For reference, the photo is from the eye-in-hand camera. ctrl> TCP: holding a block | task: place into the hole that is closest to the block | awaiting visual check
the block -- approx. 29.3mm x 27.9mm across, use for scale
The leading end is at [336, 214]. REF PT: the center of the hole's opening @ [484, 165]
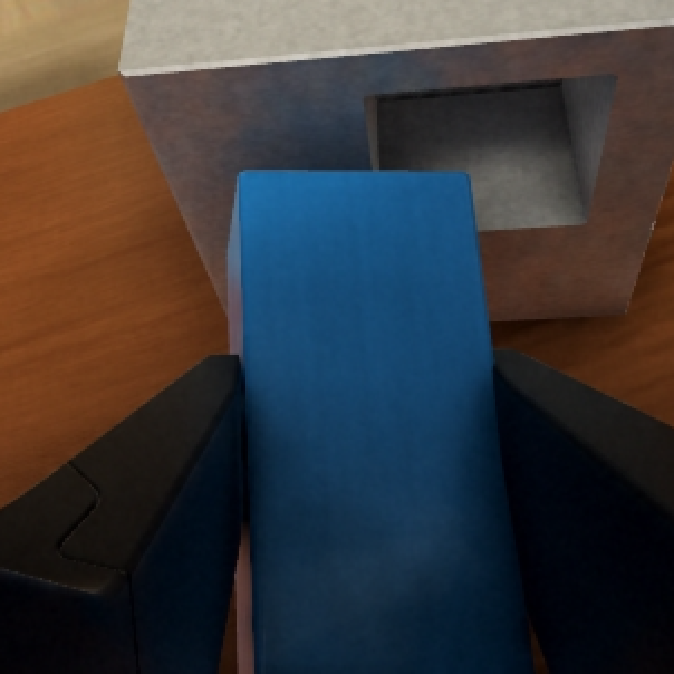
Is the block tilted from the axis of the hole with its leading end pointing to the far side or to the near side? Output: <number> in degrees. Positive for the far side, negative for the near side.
-13.4

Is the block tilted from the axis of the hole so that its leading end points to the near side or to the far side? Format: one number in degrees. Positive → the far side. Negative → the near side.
-13.4

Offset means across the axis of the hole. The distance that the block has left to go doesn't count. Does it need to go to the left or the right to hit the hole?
right

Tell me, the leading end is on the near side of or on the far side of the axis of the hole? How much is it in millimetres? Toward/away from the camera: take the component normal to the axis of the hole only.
Far side, 2.0 mm

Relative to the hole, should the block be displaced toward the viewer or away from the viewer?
Toward the viewer

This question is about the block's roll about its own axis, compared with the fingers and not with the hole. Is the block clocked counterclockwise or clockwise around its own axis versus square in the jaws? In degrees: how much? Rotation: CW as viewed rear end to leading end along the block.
Clockwise, 6.6°

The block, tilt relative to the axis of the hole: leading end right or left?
Left

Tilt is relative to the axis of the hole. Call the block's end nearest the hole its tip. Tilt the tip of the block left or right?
Right

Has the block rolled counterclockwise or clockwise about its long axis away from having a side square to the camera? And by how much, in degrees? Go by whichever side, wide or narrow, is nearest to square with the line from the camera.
Clockwise, 10.8°

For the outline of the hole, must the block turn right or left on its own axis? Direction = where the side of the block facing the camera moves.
Left

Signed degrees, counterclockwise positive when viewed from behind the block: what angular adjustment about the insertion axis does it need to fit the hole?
+15.2

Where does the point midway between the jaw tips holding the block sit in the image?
[343, 394]

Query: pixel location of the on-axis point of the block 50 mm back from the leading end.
[366, 620]

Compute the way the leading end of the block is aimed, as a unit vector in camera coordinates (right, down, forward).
[-0.05, -0.94, 0.35]

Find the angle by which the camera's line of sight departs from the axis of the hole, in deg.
52.4°

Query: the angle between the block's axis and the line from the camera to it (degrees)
68.0°

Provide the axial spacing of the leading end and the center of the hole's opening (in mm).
5.0 mm

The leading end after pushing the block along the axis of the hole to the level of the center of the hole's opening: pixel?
[336, 184]
